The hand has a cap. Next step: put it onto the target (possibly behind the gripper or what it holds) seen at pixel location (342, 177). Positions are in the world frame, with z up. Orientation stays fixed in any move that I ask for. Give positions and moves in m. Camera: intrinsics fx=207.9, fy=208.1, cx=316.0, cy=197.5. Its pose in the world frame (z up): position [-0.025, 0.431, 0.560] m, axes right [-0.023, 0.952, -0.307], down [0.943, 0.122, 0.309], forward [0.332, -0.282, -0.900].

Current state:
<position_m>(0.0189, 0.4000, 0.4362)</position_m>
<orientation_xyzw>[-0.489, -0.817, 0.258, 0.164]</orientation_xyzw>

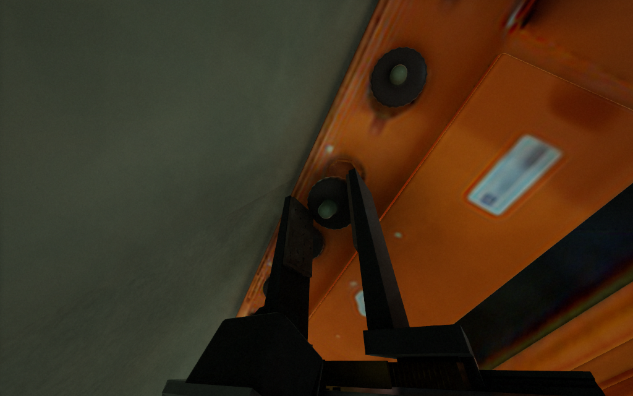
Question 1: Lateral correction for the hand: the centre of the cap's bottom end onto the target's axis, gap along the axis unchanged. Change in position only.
(-0.0091, -0.0022, 0.0000)
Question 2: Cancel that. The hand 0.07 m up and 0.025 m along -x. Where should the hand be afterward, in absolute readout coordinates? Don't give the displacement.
(-0.0061, 0.4000, 0.5062)
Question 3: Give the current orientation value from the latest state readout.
[-0.489, -0.817, 0.258, 0.164]
